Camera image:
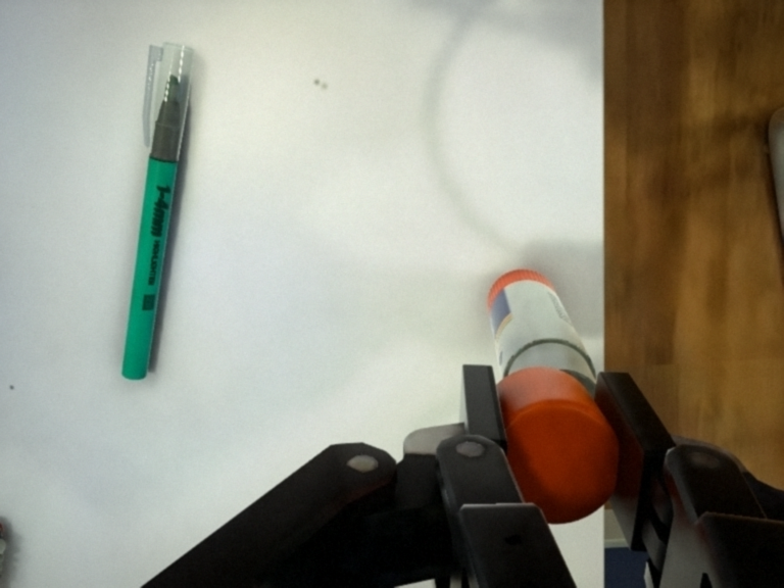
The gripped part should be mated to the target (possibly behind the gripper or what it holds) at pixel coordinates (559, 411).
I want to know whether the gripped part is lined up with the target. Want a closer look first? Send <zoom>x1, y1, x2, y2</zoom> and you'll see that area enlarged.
<zoom>330, 288, 630, 588</zoom>
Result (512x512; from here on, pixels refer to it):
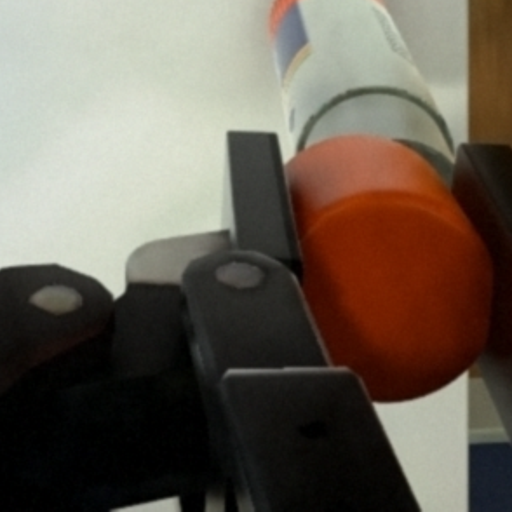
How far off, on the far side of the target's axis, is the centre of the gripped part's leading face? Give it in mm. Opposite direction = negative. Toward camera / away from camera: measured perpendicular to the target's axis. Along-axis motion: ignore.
-8.2
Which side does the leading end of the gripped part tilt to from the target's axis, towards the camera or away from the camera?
away
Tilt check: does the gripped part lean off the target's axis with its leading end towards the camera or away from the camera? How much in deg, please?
away, 6.5 deg
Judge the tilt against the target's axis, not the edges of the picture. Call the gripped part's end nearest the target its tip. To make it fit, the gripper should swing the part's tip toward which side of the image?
Right
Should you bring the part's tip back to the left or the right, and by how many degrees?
The right, 2.9°
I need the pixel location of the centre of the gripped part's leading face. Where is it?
(355,228)
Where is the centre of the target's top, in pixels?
(391,210)
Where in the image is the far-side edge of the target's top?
(412,276)
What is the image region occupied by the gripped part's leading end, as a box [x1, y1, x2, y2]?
[257, 134, 455, 320]
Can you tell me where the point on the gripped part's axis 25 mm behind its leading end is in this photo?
(385,301)
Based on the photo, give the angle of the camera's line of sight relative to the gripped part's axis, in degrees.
21.3 deg
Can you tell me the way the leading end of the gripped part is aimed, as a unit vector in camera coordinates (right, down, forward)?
[0.06, -0.17, 0.98]
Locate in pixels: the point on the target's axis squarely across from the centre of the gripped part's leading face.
(412,268)
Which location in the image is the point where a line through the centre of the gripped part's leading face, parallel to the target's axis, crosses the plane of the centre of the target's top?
(340,173)
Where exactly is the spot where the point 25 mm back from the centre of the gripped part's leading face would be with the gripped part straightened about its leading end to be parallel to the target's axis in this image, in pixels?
(381,324)
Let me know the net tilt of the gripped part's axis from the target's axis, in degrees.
7.1 deg
